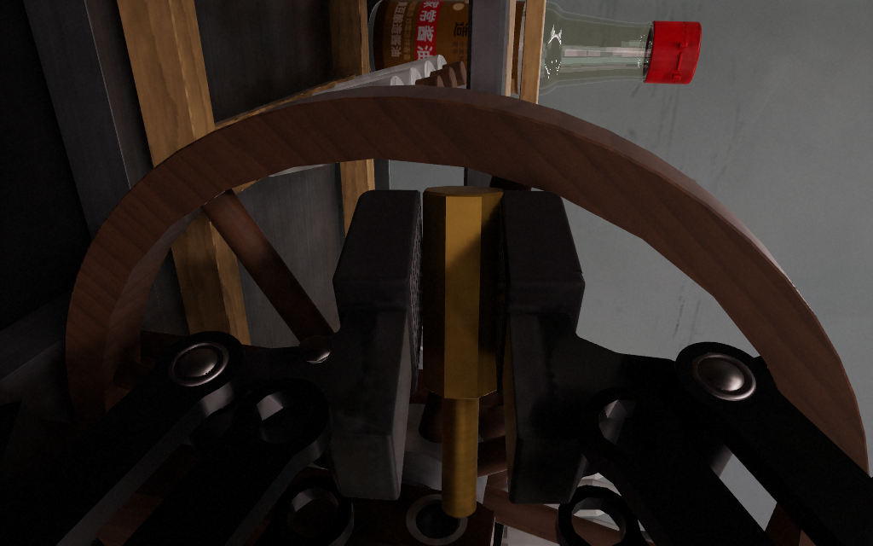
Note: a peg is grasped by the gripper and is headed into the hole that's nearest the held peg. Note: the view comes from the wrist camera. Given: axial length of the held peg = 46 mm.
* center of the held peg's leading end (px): (458, 511)
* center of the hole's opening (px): (436, 519)
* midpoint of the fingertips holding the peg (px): (459, 245)
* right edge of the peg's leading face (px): (476, 511)
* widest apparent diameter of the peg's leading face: 35 px
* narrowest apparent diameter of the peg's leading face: 22 px
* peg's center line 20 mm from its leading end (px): (460, 383)
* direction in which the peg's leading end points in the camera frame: [0.00, 0.97, 0.25]
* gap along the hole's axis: 1.9 mm
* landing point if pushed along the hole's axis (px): (458, 520)
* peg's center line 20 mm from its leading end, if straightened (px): (458, 399)
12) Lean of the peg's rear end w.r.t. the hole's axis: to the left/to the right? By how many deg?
1° right
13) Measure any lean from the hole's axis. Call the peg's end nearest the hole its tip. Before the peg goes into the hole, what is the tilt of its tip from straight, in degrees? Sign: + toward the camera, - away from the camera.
+12°
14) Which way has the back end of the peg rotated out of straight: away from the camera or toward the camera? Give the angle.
Away from the camera, 12°
